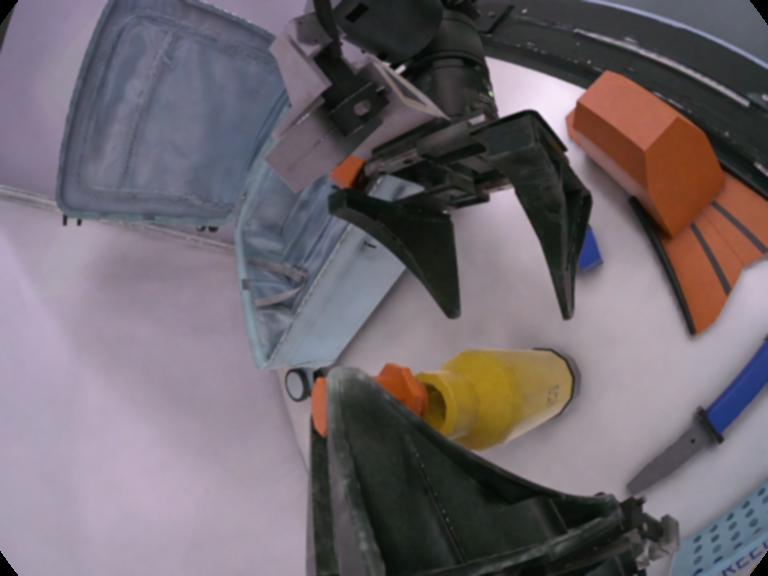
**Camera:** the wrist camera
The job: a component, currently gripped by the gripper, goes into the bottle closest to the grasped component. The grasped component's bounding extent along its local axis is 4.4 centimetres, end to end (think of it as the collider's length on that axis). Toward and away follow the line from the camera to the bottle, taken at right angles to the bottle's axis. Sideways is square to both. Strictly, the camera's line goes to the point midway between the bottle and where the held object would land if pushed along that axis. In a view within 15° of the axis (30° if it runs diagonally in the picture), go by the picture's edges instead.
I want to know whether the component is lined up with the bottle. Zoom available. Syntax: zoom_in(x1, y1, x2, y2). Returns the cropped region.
zoom_in(300, 290, 500, 490)
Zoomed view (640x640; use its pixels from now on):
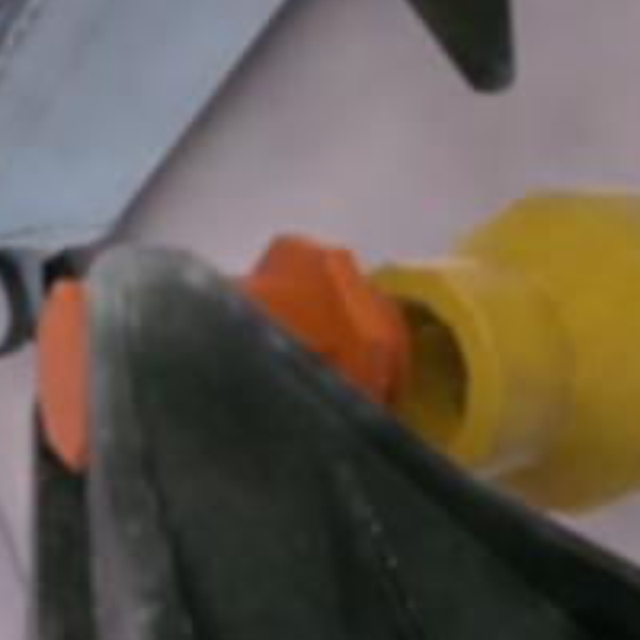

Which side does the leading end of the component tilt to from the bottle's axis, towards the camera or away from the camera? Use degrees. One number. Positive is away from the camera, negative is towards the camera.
-14

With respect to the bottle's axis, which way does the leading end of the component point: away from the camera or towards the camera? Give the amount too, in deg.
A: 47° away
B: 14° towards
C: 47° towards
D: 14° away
B

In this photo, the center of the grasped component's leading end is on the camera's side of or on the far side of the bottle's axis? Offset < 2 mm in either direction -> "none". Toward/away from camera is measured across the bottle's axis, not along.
none

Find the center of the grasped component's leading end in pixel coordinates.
[369, 350]

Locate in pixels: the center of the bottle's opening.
[397, 383]

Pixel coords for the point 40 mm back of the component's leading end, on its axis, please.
[95, 375]

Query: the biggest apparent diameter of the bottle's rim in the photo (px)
168 px

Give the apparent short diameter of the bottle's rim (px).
130 px

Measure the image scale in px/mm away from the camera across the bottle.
5.4

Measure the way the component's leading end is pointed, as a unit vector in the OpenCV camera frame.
[0.87, 0.09, 0.48]

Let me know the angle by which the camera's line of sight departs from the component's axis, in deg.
56°

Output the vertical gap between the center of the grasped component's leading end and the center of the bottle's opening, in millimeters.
5.0 mm

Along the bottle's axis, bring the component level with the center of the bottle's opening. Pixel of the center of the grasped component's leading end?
[392, 347]
